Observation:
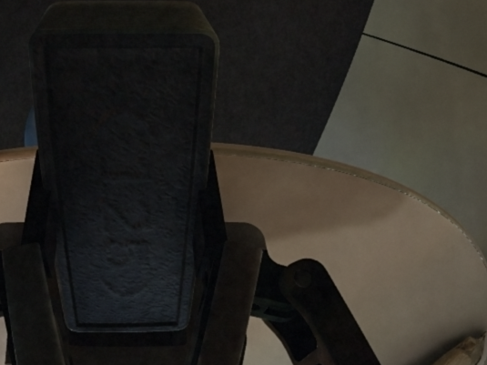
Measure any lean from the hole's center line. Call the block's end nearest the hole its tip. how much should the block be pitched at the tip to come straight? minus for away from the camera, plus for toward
-14.8°

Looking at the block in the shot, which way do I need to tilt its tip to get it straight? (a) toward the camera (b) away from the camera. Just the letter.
b

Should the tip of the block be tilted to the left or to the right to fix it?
The tip should be tilted to the left.

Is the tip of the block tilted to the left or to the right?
The tip is tilted to the right.

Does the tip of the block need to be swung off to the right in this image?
No.
